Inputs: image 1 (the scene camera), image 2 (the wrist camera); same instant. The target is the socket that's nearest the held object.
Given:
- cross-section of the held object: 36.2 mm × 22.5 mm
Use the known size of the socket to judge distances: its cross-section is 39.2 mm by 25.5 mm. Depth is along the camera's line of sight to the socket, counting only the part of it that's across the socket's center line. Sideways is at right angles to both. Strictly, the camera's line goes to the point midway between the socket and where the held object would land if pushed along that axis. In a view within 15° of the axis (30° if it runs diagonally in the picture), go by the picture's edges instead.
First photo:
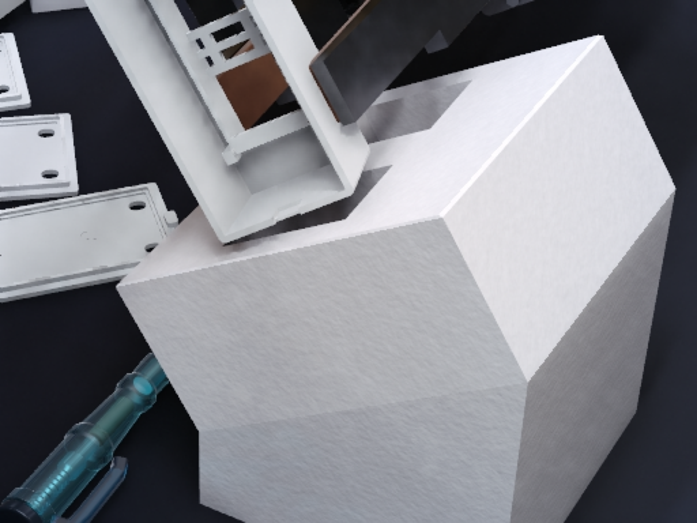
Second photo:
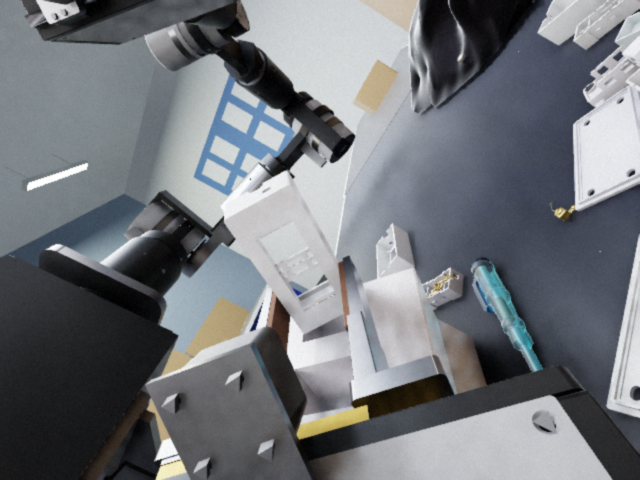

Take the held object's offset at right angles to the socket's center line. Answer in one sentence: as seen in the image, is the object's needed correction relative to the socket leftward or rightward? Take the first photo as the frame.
Its needed correction is rightward.

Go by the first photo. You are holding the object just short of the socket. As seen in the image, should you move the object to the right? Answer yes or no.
Yes

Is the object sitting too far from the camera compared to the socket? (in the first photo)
No

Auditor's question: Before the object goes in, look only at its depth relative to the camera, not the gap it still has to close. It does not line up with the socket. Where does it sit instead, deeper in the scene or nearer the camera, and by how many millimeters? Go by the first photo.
Nearer the camera, 4.4 mm
